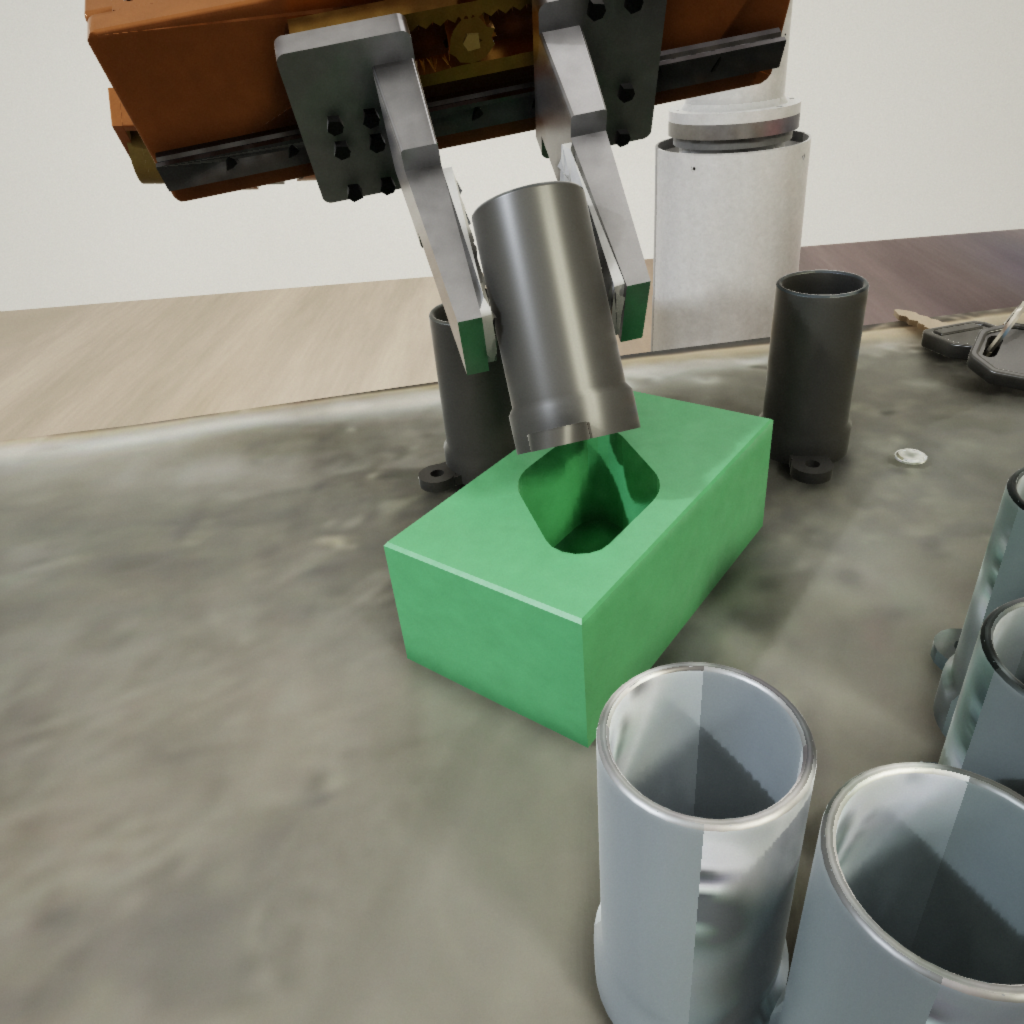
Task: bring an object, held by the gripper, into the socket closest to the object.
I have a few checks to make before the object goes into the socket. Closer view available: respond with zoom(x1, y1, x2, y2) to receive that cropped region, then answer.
zoom(260, 120, 830, 690)
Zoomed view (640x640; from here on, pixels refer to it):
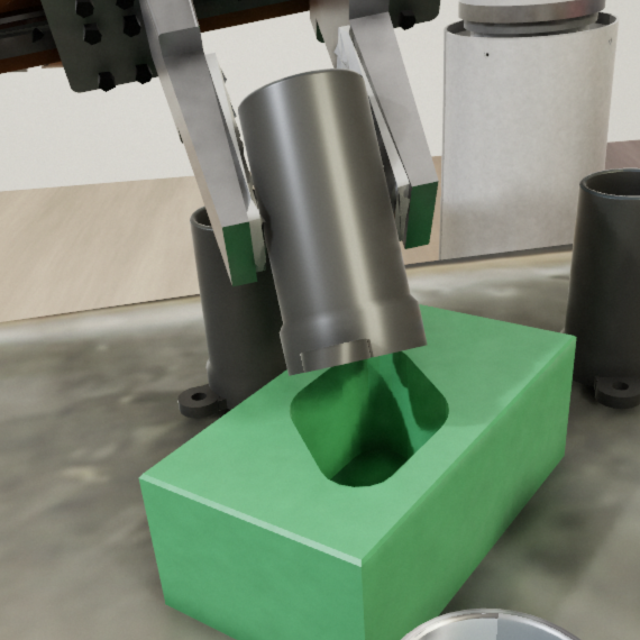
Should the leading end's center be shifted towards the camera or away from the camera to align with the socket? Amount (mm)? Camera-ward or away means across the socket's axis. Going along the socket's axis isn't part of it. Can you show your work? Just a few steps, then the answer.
Leading end at (357, 360), socket at (368, 407)
Gap along the axis ≈ 9.7 mm
Pushed straight in, it lands at (359, 409)
Its miss has a component of 1.8 px towards the camera
Scale that way ≈ 2.94 px/mm
Offset = 1.8 / 2.94 = 0.6 mm
Final answer: Away, 0.6 mm
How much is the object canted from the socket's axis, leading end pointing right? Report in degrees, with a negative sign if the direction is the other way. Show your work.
Leading end at (357, 360)
30 mm back along its center line: (319, 183)
If it were straight, that would be at (349, 183)
The difference has a component of 32.0 px left
At about 6.33 px/mm, that's 32.0 / 6.33 = 5.1 mm
Its top leans asin(5.1 / 30) = 10° that way, so its leading end points right
Final answer: +10
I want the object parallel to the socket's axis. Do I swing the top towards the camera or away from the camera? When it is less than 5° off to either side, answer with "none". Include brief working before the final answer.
If it were straight, the object would be seen about 62° from end-on
It's seen about 90° from end-on
Its top leans 90 - 62 = 28° away from the camera, so its leading end points towards the camera
Final answer: Towards
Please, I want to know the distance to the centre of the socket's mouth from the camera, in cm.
15.5 cm
